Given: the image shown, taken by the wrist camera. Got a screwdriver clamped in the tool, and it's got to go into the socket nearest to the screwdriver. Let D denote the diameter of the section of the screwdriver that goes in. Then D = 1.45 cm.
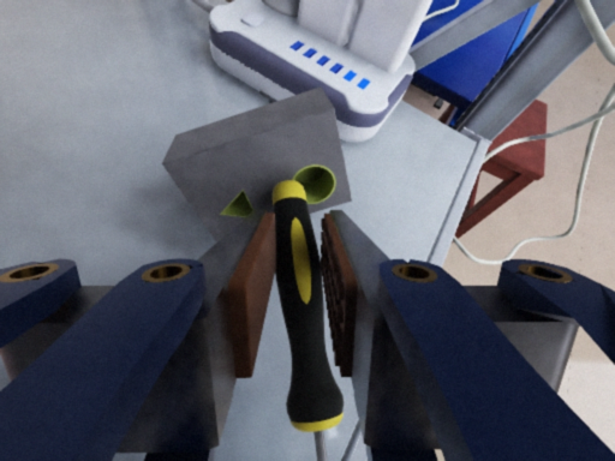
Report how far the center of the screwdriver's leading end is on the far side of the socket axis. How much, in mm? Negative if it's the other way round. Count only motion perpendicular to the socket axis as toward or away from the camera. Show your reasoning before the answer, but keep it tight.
Leading end at (287, 184), socket at (313, 185)
Gap along the axis ≈ 1.7 mm
Pushed straight in, it lands at (287, 182)
Its miss has a component of 8.9 px towards the camera
Scale that way ≈ 2.04 px/mm
Offset = 8.9 / 2.04 = 4.4 mm
So: -4.4

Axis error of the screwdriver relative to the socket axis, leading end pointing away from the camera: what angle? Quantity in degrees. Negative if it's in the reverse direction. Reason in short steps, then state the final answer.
If it were straight, the screwdriver would be seen about 32° from end-on
It's seen about 60° from end-on
Its back end leans 60 - 32 = 28° away from the camera, so its leading end points towards the camera
So: -28
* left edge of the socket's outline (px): (293, 190)
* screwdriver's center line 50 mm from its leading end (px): (303, 310)
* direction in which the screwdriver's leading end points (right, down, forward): [-0.13, -0.93, 0.35]
